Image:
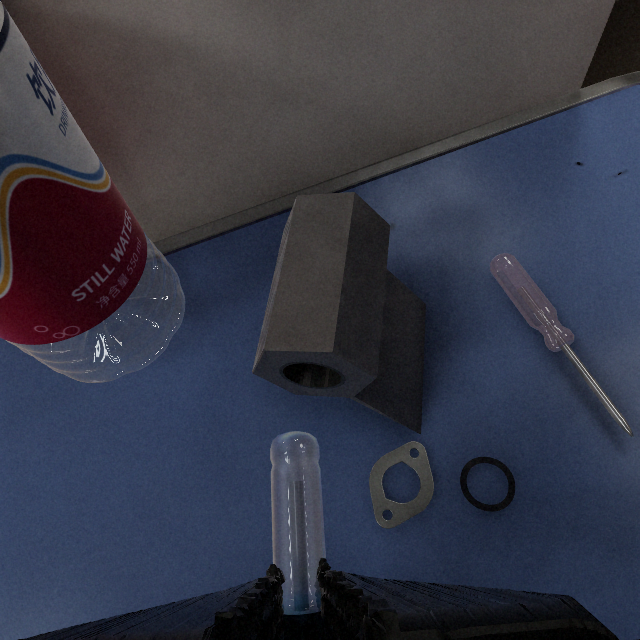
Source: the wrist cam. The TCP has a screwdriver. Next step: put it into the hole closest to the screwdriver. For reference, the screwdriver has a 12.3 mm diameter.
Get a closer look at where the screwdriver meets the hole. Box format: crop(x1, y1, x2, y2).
crop(90, 280, 450, 640)
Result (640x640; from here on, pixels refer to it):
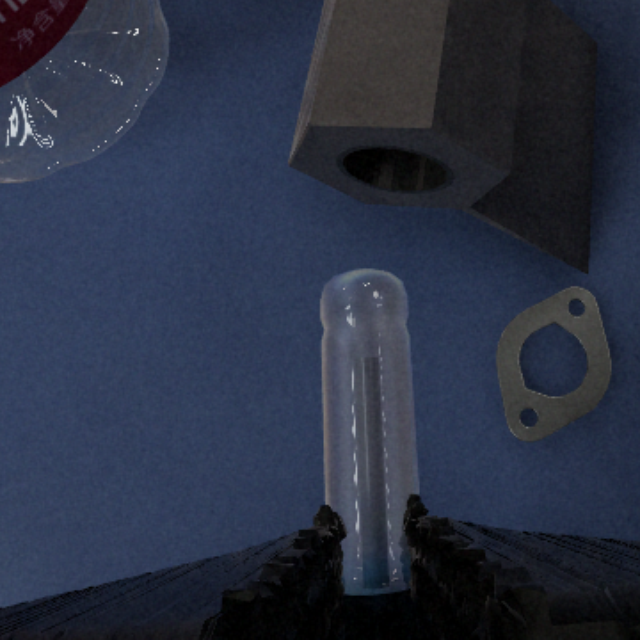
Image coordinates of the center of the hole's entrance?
(395, 170)
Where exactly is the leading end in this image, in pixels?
(362, 270)
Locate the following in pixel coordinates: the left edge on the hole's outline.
(342, 162)
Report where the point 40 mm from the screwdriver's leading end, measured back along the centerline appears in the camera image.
(376, 592)
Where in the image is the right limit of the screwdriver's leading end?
(397, 268)
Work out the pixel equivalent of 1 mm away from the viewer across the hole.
2.3
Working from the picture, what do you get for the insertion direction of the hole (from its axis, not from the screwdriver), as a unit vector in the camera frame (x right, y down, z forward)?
[0.14, -0.87, 0.48]
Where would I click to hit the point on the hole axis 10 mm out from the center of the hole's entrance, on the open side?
(385, 229)
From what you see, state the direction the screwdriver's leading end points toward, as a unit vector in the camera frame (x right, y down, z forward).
[-0.06, -0.93, 0.37]
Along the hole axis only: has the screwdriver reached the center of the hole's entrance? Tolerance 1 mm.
no
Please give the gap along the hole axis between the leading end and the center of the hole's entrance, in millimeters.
18.9 mm
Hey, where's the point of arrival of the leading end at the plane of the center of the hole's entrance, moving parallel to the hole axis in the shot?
(382, 149)
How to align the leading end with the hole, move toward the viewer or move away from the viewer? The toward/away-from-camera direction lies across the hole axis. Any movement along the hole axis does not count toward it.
away
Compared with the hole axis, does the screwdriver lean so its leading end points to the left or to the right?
left
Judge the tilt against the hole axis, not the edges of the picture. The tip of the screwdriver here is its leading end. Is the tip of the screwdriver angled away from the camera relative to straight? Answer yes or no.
no
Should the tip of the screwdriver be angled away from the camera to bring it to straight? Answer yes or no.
yes
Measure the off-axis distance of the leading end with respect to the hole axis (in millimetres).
7.9 mm
